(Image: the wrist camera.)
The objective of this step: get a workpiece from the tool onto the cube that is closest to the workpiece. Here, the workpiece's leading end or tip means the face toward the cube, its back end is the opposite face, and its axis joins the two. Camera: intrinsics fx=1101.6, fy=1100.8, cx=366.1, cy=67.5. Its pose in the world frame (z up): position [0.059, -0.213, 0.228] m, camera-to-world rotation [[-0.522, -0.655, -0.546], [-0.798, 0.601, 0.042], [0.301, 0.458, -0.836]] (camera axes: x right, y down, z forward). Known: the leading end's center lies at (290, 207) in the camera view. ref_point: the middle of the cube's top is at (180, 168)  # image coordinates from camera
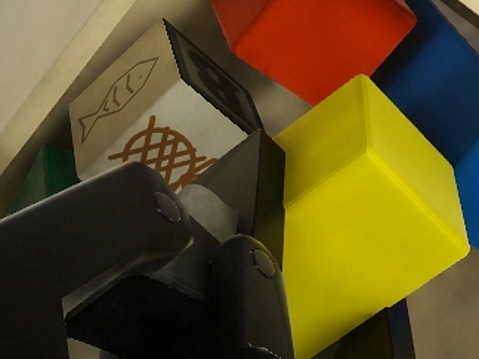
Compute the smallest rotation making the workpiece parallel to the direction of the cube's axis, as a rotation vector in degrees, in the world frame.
[11, -10, 0]
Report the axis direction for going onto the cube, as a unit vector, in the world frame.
[0.00, 0.00, -1.00]
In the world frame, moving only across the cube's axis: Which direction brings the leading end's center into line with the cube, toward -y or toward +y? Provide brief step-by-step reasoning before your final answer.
Move to the right ≈ -18.1 mm, along [-0.35, -0.94, 0.00]
Move away from the viewer ≈ -1.5 mm, along [-0.94, 0.35, 0.00]
y: -18.1 × -0.94 + -1.5 × 0.35 = 16.5 mm
So: +y
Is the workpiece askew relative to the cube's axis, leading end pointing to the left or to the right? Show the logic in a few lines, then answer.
Leading end at (290, 207)
20 mm back along its center line: (289, 270)
If it were straight, that would be at (317, 270)
The difference has a component of 26.1 px to the left
At about 5.61 px/mm, that's 26.1 / 5.61 = 4.7 mm
Its back end leans asin(4.7 / 20) = 14° that way, so its leading end points to the right
So: Right
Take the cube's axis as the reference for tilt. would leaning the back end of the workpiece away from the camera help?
yes
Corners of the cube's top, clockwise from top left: (72, 177), (182, 77), (281, 160), (178, 253)
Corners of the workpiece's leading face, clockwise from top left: (127, 245), (360, 68), (456, 169), (227, 331)
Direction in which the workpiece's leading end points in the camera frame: [-0.06, -0.45, 0.89]
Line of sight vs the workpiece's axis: 34°
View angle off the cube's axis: 34°
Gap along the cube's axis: 23.8 mm
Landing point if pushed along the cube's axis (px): (263, 144)
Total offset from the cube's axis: 18.1 mm
